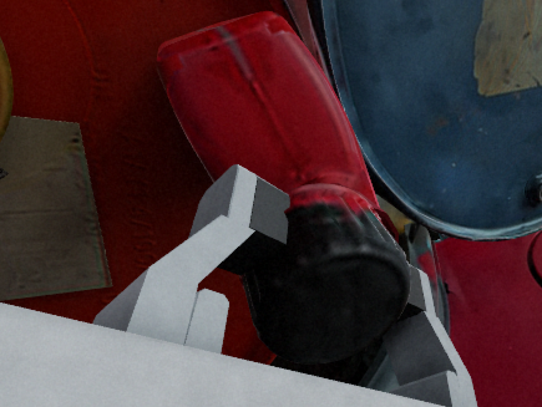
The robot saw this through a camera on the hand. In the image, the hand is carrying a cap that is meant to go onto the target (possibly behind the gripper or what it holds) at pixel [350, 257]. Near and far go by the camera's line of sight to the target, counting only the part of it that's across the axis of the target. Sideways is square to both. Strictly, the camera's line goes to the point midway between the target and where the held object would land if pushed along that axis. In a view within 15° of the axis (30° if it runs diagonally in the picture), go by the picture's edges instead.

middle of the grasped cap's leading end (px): (313, 250)
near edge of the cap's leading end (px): (269, 199)
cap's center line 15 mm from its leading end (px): (327, 280)
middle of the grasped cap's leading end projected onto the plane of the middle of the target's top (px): (308, 244)
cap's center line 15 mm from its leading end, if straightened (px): (331, 275)
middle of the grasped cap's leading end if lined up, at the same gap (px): (356, 263)
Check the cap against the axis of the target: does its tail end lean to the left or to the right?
left
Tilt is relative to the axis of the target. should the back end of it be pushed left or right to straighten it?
right
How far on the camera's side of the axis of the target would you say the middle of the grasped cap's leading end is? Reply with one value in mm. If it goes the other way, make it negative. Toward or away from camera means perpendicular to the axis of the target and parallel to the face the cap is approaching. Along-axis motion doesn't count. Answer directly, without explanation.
15
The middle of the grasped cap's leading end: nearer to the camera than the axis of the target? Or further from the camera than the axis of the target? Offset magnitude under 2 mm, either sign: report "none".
nearer
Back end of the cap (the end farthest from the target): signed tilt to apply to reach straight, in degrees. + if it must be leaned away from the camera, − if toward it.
-3°
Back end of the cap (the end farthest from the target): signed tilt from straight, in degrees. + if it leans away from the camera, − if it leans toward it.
3°
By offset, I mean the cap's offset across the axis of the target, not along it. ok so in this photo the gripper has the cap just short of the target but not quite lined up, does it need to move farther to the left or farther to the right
farther to the right
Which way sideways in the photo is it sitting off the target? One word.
left
